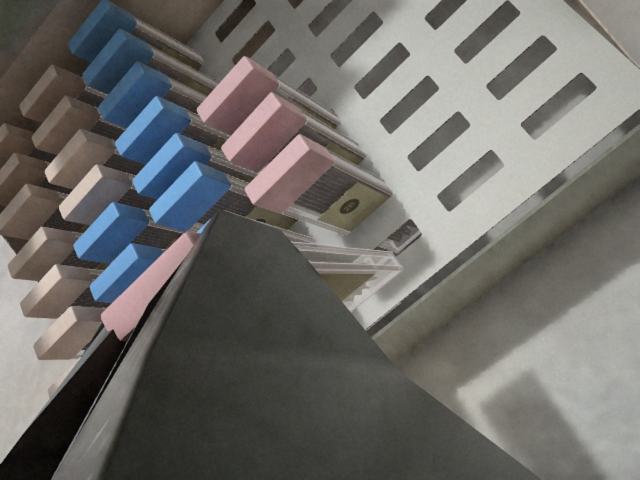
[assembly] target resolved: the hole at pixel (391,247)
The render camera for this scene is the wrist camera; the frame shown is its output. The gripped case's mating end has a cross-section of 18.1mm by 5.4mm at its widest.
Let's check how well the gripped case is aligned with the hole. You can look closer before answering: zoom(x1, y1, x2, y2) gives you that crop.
zoom(280, 160, 540, 420)
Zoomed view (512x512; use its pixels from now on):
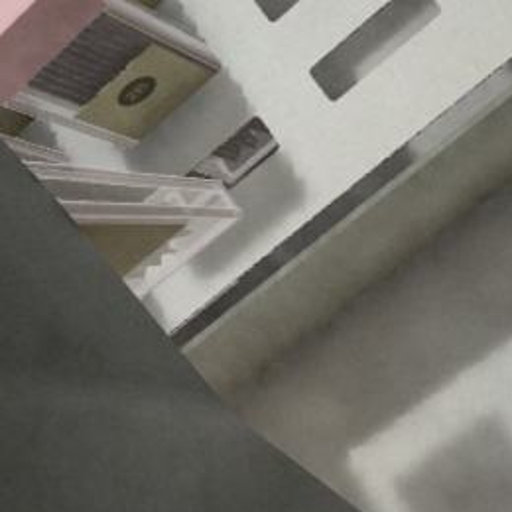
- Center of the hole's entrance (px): [218, 172]
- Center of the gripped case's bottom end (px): [176, 244]
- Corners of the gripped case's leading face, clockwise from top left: [108, 271], [221, 178], [248, 215], [133, 308]
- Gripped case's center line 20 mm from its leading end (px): [101, 246]
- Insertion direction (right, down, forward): [0.53, 0.16, 0.83]
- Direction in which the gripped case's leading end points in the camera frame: [0.45, 0.05, 0.89]
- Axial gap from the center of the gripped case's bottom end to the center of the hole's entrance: 17.6 mm
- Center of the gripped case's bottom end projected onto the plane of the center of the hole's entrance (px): [240, 258]
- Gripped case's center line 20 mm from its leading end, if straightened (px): [86, 223]
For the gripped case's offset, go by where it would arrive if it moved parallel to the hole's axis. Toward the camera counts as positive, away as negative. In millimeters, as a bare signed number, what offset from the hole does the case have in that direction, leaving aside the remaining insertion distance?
6.4
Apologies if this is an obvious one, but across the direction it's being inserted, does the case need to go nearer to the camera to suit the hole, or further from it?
further
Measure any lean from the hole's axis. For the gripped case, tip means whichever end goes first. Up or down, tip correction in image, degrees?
Down 5°
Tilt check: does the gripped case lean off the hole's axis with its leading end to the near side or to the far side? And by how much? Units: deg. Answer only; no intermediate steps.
Far side, 7°
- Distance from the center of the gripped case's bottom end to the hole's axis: 11.8 mm
